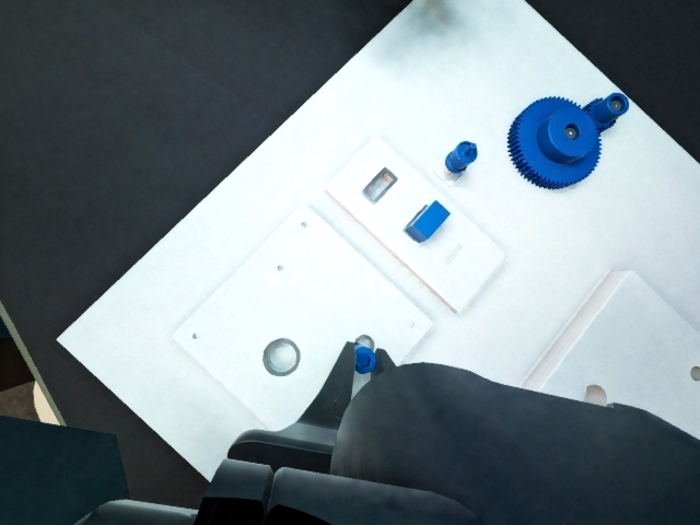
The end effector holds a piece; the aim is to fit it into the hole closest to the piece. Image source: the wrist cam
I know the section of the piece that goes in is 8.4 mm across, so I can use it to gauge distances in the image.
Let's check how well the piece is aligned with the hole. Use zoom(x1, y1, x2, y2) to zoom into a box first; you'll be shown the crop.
zoom(310, 310, 420, 420)
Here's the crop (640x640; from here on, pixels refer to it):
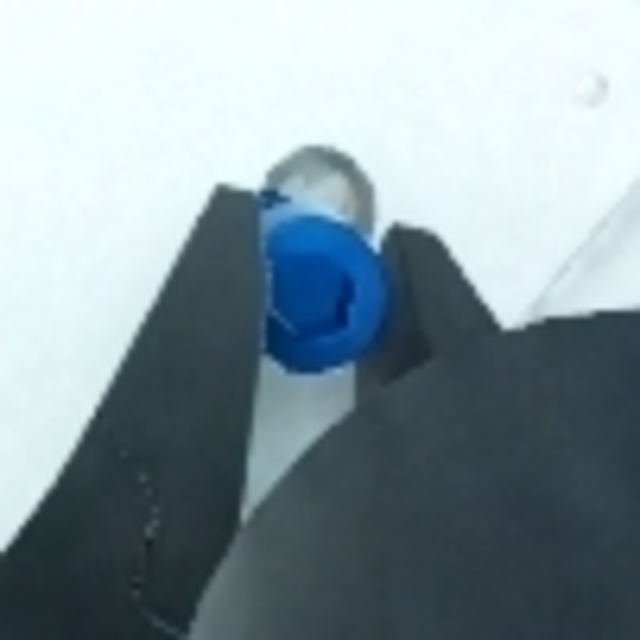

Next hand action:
Swing the piece's tail end 3° left and 3° down in the image, pivoting on its leading end. Shift the piece 5.8 mm right and 1.2 mm up in the image. Then push it straight in.

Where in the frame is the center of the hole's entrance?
(317, 209)

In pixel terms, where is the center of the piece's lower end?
(265, 232)

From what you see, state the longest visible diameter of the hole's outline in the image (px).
87 px

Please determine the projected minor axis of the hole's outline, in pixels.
83 px

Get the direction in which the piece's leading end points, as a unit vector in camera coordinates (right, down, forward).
[-0.13, 0.14, 0.98]

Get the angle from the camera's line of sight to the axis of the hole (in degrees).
14°

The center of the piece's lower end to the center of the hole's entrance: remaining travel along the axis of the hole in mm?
Unclear when looking along the axis: about 0 to 18 mm. A look from the side would settle it.

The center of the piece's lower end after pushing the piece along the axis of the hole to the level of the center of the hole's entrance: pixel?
(261, 222)
